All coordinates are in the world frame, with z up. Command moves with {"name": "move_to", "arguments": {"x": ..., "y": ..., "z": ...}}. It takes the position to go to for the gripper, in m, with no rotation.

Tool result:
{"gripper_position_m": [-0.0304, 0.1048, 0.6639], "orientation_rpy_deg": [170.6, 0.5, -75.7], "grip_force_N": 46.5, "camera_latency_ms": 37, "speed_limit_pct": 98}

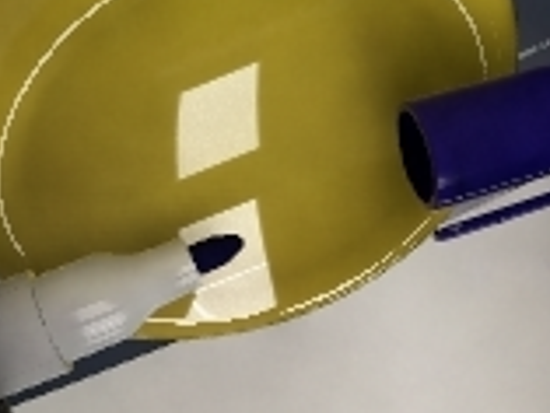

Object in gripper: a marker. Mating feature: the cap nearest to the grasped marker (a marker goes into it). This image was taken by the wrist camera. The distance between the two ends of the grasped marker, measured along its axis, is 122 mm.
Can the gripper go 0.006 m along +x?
{"name": "move_to", "arguments": {"x": -0.0244, "y": 0.1048, "z": 0.6639}}
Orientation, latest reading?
[170.6, 0.5, -75.7]
